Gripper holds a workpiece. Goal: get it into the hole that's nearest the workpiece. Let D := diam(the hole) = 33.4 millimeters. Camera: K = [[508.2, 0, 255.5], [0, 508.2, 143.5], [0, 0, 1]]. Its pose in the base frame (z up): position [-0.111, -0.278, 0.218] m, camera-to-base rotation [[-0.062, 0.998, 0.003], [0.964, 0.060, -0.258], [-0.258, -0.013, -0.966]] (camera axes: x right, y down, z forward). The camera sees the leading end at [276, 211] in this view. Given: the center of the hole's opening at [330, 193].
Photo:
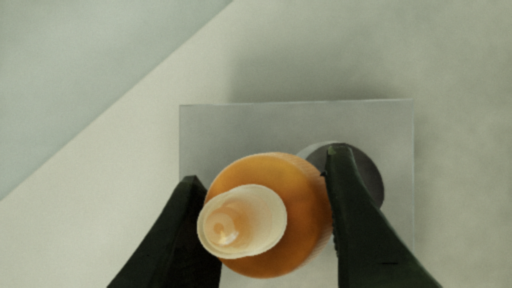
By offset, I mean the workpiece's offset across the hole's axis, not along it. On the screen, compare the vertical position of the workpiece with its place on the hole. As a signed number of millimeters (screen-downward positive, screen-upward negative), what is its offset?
+3 mm
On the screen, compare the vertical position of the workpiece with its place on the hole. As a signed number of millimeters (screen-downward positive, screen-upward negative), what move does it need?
-3 mm
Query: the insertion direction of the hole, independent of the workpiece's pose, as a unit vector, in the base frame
[0.00, 0.00, -1.00]
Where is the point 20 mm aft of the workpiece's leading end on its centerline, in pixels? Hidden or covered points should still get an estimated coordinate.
[256, 213]
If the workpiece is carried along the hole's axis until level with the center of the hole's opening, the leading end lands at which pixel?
[294, 202]
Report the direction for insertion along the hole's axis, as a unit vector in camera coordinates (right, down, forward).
[0.26, 0.01, 0.97]
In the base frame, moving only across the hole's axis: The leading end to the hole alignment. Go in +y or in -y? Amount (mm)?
12 mm +y
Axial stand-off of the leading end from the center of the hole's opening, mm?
Hard to tell when looking along the axis: about 22 to 40 mm. A side view would help.
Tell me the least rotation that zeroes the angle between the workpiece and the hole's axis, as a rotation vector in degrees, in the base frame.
[-1, 5, 0]
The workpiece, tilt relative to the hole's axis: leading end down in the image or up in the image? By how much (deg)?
5.0° down
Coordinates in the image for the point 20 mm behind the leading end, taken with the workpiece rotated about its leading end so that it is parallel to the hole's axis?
[257, 221]
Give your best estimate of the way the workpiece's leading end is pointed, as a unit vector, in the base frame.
[0.09, 0.02, -1.00]
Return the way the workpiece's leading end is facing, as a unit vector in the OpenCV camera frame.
[0.27, 0.10, 0.96]
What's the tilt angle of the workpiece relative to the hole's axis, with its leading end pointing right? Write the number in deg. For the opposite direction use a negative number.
+0.7
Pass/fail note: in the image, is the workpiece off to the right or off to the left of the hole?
Off to the left
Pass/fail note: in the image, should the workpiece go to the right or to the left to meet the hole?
To the right
